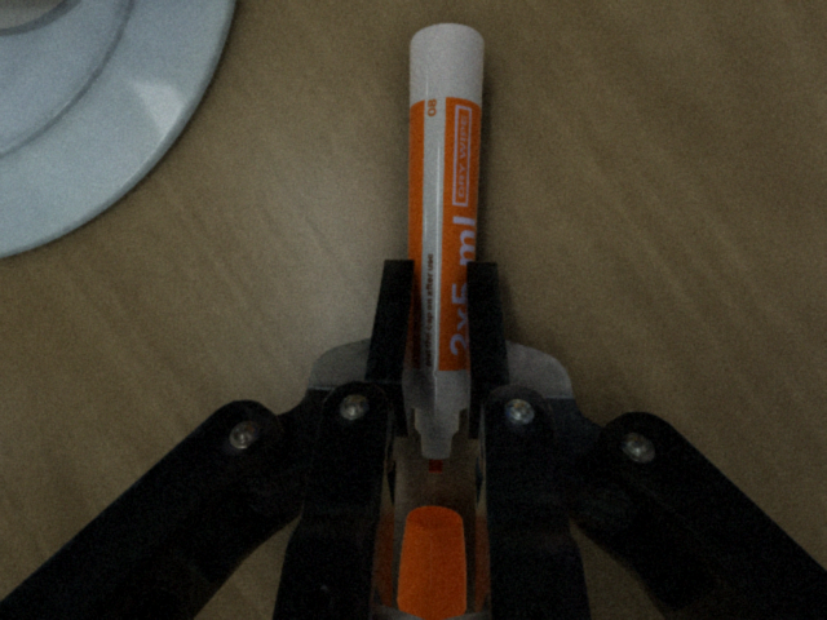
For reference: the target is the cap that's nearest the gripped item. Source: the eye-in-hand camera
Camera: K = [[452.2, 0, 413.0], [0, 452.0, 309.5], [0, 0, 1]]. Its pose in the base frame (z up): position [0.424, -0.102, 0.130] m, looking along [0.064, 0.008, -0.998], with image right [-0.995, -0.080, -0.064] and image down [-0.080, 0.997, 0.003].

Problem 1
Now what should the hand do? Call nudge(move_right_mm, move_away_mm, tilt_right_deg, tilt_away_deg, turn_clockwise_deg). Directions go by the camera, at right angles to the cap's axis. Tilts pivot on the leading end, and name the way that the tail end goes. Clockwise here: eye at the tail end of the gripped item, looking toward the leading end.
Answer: nudge(0.2, 1.8, 1, 2, 0)

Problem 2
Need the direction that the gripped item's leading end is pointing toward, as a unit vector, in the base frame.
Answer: [-0.05, 1.00, -0.04]

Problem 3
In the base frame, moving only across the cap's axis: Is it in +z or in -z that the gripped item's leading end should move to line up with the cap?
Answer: -z

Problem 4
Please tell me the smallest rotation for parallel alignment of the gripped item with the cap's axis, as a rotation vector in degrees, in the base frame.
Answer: [2, 0, -1]

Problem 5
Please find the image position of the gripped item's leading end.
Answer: (435, 475)

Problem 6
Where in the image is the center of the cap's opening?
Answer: (434, 517)

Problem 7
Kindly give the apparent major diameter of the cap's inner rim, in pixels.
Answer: 48 px

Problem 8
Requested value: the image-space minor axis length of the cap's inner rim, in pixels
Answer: 22 px

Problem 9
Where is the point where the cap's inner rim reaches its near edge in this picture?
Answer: (434, 529)

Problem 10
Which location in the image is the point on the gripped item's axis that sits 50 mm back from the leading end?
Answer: (440, 285)

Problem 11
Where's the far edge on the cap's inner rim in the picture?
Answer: (435, 507)

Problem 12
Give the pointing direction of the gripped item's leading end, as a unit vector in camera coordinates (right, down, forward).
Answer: [-0.02, 1.00, 0.05]

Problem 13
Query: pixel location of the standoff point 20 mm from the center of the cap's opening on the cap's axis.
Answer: (437, 443)

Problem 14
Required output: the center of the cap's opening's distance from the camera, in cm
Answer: 13.3 cm

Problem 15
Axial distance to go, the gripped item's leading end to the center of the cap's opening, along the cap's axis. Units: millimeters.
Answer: 12.1 mm

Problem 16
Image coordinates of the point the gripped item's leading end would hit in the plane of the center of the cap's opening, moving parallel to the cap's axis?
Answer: (433, 520)

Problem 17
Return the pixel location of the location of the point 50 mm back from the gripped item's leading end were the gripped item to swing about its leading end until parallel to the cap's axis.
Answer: (442, 285)

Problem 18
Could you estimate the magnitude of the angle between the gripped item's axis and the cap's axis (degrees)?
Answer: 2°
